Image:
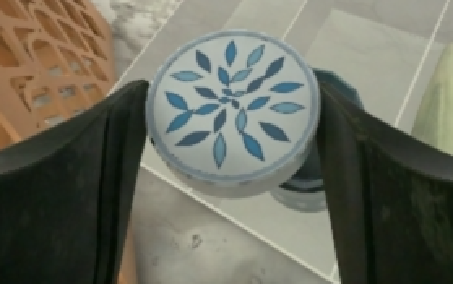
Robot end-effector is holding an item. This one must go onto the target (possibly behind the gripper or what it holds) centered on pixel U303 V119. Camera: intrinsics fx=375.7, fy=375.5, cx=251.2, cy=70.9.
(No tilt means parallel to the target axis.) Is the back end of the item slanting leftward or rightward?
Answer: It slants rightward.

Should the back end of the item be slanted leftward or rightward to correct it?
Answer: It should be slanted leftward.

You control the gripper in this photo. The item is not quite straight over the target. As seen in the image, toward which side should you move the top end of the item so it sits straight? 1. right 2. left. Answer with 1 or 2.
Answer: 2

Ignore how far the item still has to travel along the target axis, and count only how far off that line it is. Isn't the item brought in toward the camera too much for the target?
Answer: Yes

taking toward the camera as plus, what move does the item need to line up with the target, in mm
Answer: -2.6 mm

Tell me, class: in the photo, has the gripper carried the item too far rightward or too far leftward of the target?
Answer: It has carried it too far leftward.

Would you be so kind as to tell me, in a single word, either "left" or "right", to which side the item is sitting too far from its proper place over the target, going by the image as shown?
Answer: left

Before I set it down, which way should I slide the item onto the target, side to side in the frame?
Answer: Right
